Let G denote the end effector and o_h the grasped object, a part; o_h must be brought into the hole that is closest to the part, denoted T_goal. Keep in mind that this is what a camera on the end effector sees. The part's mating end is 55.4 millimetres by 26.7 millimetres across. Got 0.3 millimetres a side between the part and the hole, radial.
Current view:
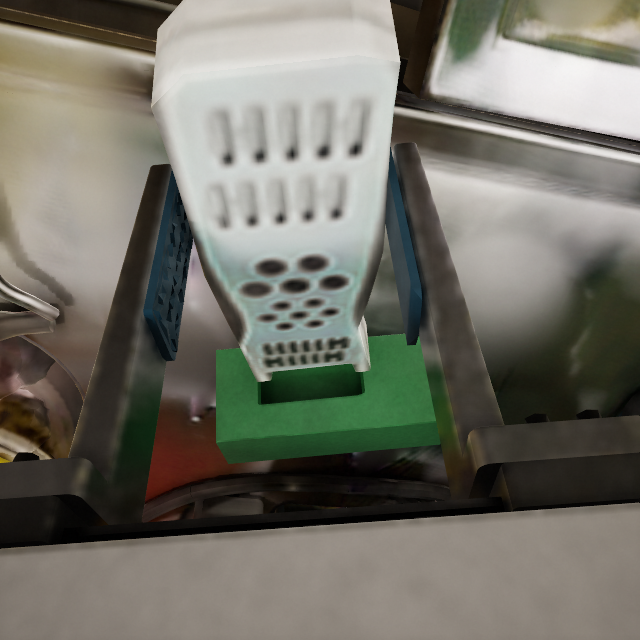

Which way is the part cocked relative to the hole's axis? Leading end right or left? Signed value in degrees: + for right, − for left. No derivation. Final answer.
1.0
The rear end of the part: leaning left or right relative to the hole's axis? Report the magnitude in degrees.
1.0° left
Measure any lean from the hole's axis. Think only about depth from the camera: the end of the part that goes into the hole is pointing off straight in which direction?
Away from the camera
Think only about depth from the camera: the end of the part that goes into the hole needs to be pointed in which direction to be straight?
Toward the camera
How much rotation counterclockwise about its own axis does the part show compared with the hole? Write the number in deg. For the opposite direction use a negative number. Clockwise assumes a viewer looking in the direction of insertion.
-0.4
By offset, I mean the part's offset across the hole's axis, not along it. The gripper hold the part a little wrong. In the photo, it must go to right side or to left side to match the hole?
Left side
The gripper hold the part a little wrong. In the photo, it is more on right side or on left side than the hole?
Right side
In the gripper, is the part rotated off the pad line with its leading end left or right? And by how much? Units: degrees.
1.8° left
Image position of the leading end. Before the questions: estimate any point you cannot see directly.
x=312, y=353
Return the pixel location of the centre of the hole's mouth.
x=310, y=375
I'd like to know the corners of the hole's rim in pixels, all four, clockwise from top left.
x=256, y=357, x=360, y=347, x=366, y=395, x=257, y=404
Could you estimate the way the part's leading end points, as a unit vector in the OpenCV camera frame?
[0.03, 0.44, 0.90]
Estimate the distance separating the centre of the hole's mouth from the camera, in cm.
30.1 cm
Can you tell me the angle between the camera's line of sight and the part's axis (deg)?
22.6
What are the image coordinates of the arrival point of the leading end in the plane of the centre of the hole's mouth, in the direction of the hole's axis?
x=313, y=375
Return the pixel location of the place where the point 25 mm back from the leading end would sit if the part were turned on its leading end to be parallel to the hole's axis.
x=310, y=328
